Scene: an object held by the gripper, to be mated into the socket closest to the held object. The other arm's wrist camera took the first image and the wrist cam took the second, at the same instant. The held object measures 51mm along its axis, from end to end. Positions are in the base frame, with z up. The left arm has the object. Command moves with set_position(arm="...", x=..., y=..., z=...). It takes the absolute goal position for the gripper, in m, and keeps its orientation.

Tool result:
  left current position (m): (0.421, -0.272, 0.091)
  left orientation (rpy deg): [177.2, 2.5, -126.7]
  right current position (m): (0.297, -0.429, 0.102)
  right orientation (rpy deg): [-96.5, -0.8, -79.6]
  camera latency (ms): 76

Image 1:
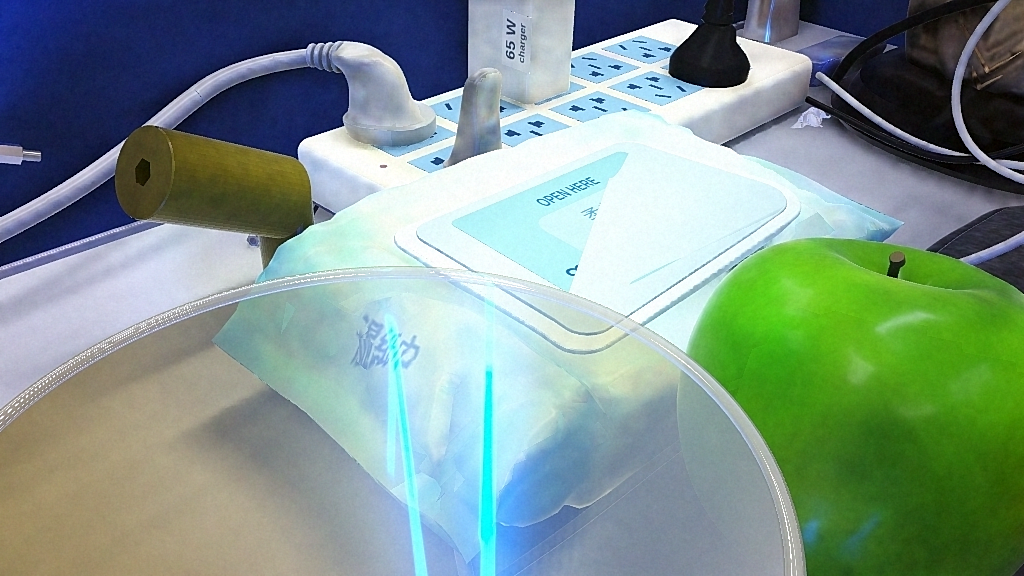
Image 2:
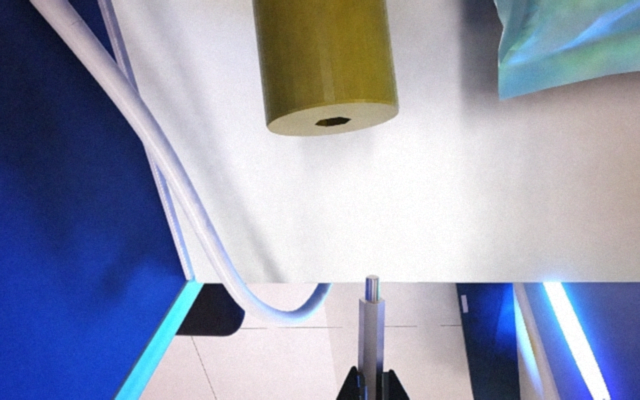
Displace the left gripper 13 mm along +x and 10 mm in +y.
set_position(arm="left", x=0.434, y=-0.262, z=0.091)
